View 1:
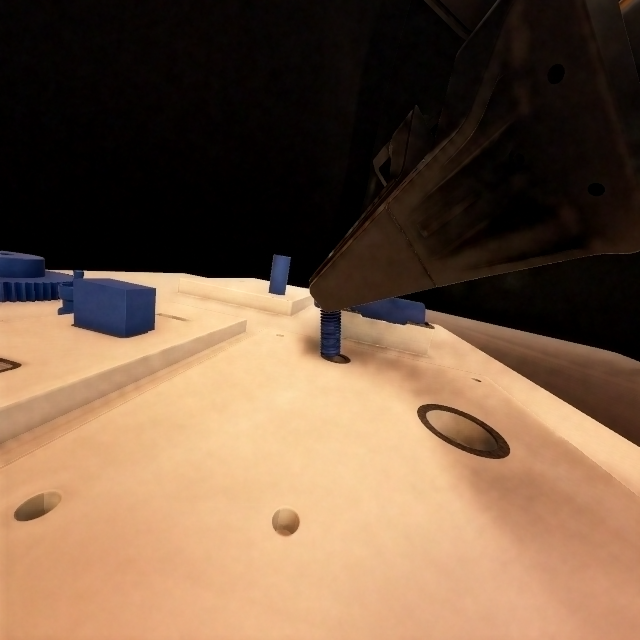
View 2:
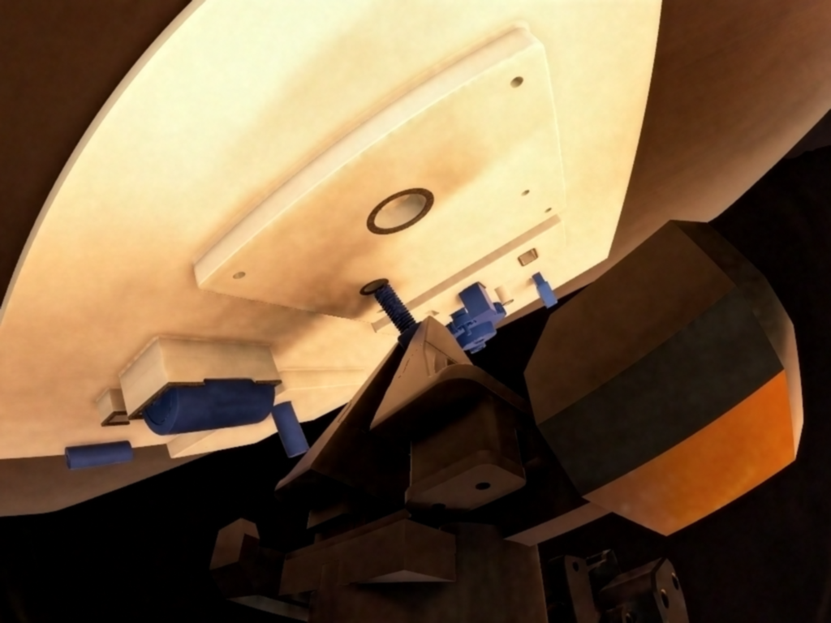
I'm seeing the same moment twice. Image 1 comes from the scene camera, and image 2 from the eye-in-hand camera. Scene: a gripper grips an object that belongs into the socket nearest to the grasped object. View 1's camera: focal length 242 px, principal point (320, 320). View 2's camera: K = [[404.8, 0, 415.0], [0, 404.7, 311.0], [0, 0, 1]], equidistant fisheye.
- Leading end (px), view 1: (330, 353)
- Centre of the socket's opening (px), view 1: (335, 357)
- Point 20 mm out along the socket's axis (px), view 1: (345, 310)
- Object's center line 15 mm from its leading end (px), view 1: (330, 318)
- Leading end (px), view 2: (381, 290)
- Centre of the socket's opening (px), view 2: (374, 287)
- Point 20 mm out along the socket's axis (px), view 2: (394, 330)
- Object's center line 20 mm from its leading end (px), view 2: (409, 330)
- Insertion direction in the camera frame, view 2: [-0.42, -0.86, 0.28]
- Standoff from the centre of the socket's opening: 2 mm
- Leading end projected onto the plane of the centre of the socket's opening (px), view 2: (379, 286)
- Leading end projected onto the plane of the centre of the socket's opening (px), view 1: (329, 357)
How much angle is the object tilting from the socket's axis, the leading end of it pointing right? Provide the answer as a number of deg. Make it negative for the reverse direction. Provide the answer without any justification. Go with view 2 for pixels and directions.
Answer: -10
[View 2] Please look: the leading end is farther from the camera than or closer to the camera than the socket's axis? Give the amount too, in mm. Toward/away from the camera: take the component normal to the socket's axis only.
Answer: Farther, 2 mm
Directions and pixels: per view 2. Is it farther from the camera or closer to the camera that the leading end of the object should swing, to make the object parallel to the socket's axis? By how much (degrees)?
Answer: Farther, 6 degrees
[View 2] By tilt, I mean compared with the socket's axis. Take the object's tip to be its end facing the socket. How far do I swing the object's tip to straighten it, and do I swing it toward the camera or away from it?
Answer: 6°, away from the camera
